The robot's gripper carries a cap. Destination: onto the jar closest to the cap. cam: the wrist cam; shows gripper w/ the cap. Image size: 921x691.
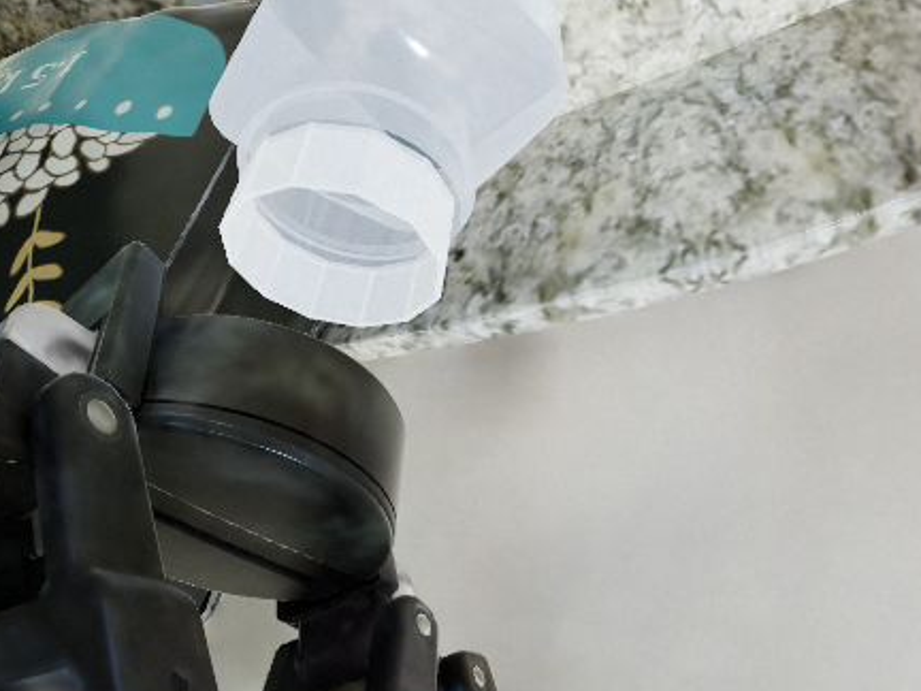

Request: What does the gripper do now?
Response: Tilt the cap's rear end 3.1° left and 16.2° farther from the camera, pivoting on its leading end. Move the cap 5 mm right and 3 mm farther from the camera. Then push it straight on.
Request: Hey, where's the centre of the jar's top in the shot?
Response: [330, 263]
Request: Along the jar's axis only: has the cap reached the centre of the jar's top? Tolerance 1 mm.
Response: No
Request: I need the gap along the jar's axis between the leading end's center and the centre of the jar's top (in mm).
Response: 39
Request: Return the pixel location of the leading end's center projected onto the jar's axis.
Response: [273, 441]
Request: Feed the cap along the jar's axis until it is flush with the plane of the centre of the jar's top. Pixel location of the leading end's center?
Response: [308, 247]
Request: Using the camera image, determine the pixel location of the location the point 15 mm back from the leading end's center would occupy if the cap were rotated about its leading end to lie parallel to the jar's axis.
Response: [215, 508]
